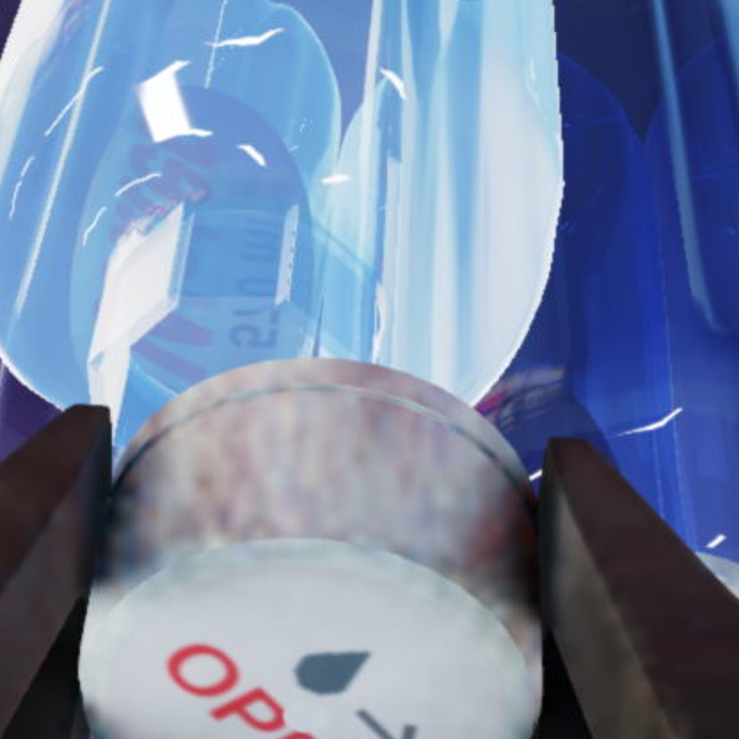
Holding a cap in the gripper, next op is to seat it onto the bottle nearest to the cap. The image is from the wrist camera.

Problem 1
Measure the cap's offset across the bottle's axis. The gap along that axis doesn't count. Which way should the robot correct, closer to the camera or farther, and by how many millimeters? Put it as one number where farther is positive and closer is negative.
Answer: +12.3 mm
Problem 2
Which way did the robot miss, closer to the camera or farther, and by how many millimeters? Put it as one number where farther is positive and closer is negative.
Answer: -12.3 mm
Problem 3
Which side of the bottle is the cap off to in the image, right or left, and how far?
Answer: Right, 8.4 mm
